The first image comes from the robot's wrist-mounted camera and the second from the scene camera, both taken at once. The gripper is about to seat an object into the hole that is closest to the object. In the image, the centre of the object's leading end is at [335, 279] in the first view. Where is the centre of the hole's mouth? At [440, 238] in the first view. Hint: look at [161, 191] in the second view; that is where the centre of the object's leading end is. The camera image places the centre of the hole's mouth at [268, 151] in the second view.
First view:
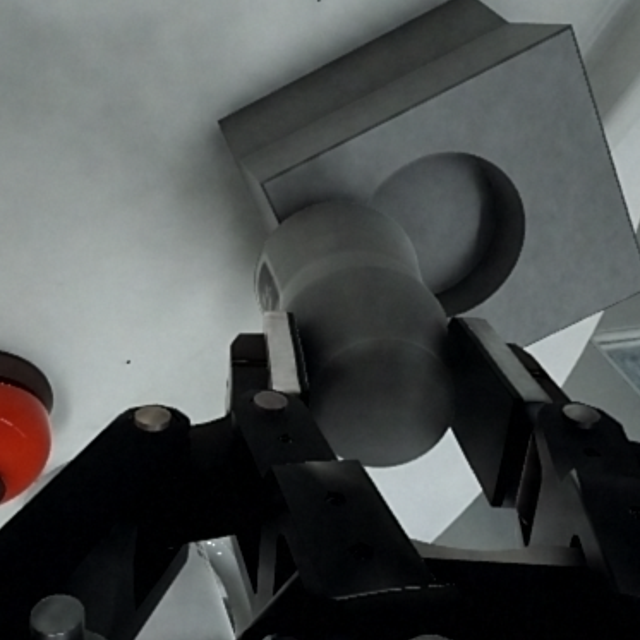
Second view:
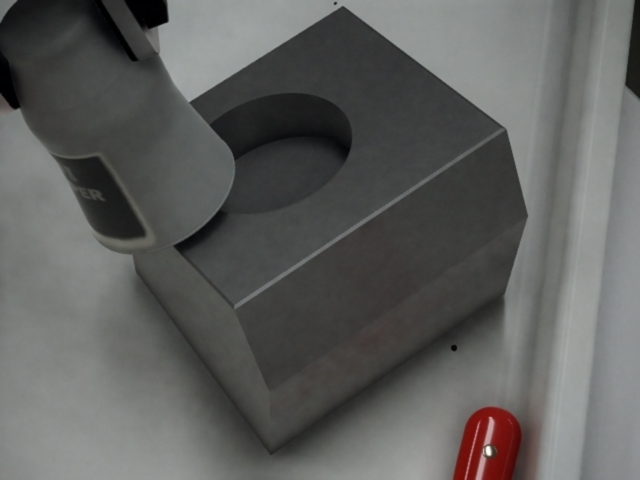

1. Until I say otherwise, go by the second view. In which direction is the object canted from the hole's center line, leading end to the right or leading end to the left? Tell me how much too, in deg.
Right, 8 deg

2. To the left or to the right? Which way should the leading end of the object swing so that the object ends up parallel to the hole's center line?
Left

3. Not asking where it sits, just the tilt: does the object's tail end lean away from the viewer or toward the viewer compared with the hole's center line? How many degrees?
Toward, 1 deg

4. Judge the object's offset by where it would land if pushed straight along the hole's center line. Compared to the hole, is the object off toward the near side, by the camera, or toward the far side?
Toward the near side, 4.1 mm.

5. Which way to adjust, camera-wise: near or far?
Far.

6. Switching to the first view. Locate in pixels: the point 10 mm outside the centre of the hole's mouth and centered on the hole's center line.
[455, 249]

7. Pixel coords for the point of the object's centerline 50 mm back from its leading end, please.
[366, 363]

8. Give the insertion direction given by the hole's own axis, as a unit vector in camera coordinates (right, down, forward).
[-0.08, -0.32, 0.94]

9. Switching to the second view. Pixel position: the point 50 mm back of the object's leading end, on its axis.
[78, 68]

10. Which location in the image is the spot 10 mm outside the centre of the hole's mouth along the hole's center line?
[258, 126]

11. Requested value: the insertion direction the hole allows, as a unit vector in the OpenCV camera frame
[0.25, 0.68, 0.69]

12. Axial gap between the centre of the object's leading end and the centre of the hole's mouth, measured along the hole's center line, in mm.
4.7 mm

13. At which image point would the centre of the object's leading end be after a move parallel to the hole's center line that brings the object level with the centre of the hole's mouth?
[166, 202]

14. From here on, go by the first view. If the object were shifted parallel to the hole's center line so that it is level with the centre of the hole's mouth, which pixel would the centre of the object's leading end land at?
[331, 274]
